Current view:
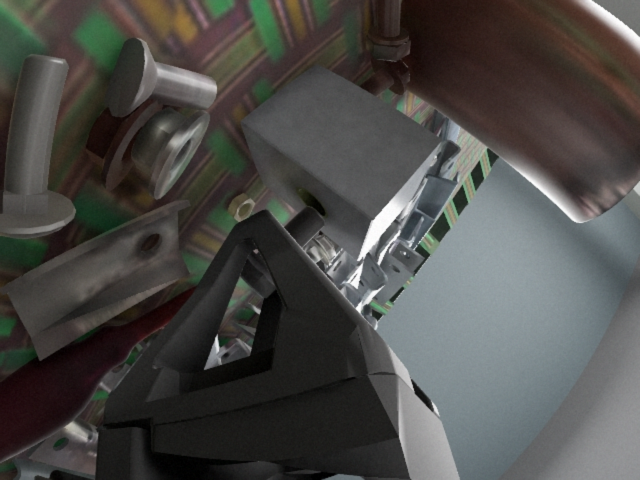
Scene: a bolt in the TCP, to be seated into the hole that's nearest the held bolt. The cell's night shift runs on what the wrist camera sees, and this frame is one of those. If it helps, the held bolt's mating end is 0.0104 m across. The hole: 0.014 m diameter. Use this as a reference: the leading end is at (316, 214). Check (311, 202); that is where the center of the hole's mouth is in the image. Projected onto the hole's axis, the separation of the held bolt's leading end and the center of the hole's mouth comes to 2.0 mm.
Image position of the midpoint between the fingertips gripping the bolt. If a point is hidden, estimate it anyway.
(272, 241)

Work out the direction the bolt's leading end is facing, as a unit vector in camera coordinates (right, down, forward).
[0.70, -0.69, 0.18]

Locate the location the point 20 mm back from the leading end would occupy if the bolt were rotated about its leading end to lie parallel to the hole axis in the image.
(280, 252)

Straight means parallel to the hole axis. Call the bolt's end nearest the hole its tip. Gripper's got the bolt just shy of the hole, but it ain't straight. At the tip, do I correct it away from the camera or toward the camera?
Away

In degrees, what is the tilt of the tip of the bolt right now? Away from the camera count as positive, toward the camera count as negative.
-4°

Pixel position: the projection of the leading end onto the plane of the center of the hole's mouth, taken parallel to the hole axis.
(320, 210)

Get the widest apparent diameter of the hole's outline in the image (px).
36 px

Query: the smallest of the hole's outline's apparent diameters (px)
11 px

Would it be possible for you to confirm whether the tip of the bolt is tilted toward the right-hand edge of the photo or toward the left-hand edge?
It is tilted toward the right-hand edge.

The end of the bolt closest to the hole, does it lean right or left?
It leans right.

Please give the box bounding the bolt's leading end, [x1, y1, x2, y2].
[307, 204, 326, 224]
